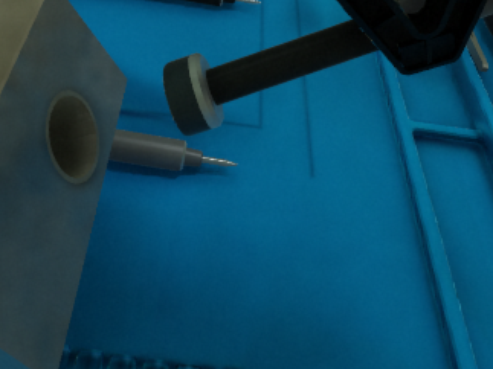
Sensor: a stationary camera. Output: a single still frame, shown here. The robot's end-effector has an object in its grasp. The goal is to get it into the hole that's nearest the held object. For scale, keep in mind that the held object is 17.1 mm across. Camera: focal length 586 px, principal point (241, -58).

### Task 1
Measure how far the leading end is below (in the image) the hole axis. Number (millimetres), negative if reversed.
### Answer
-1.7
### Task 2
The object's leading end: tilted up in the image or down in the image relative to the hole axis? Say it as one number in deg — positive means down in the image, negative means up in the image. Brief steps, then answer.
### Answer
Leading end at (175, 100)
30 mm back along its center line: (299, 57)
If it were straight, that would be at (299, 66)
The difference has a component of 8.8 px up in the image
At about 4.63 px/mm, that's 8.8 / 4.63 = 1.9 mm
Its tail end leans asin(1.9 / 30) = 4° that way, so its leading end points down in the image
Answer: 4
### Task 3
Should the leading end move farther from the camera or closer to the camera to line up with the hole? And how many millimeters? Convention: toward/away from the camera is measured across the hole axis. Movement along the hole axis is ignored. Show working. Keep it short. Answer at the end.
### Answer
Leading end at (175, 100), hole at (74, 135)
Gap along the axis ≈ 24.2 mm
Pushed straight in, it lands at (83, 125)
Its miss has a component of 11.5 px farther from the camera
Scale that way ≈ 2.44 px/mm
Offset = 11.5 / 2.44 = 4.7 mm
Answer: closer, 4.7 mm
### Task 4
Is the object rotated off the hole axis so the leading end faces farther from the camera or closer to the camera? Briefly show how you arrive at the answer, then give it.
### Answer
If it were straight, the object would be seen about 66° from end-on
It's seen about 77° from end-on
Its tail end leans 77 - 66 = 11° farther from the camera, so its leading end points closer to the camera
Answer: closer
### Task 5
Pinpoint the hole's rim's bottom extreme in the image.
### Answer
(82, 177)
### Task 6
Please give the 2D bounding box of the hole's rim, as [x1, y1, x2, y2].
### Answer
[49, 95, 96, 178]
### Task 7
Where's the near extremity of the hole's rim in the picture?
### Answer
(50, 142)
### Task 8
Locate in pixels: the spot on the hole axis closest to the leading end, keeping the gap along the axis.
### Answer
(168, 110)
